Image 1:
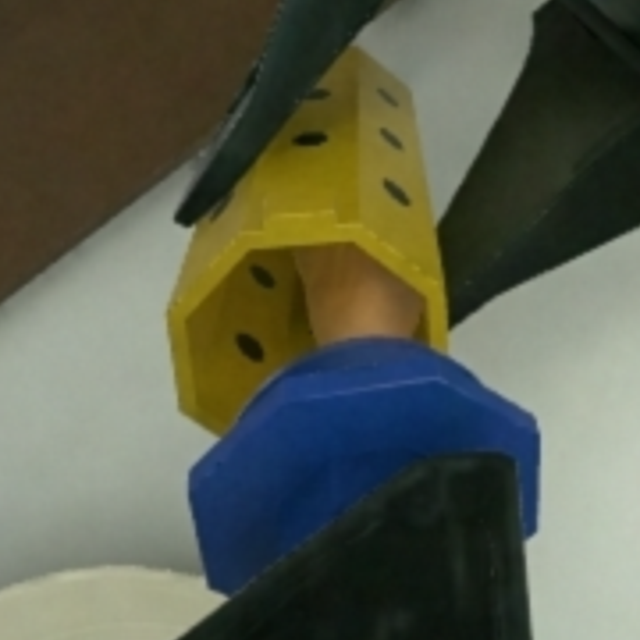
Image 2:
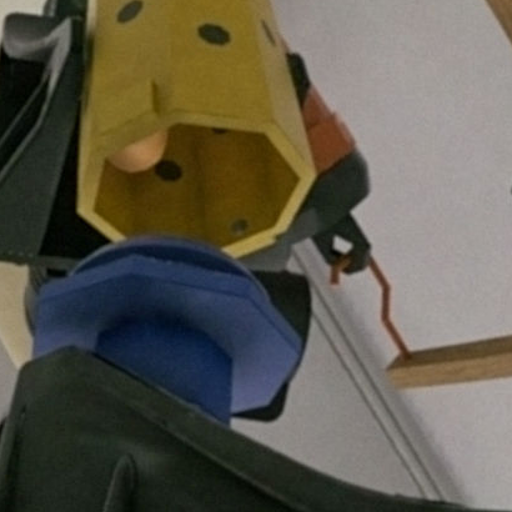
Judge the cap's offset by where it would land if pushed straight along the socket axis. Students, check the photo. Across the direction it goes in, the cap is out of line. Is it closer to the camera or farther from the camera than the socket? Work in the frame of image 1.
Closer
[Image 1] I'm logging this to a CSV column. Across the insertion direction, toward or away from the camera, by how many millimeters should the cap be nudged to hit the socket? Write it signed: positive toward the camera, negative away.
-1.7
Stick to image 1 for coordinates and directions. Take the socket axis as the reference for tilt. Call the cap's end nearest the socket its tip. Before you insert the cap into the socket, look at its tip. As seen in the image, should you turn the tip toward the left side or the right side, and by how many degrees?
The right side, 5 degrees
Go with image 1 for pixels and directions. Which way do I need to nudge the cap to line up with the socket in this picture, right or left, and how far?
Left, 8.4 mm
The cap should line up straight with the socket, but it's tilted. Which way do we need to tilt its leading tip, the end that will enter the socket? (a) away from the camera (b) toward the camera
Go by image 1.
a
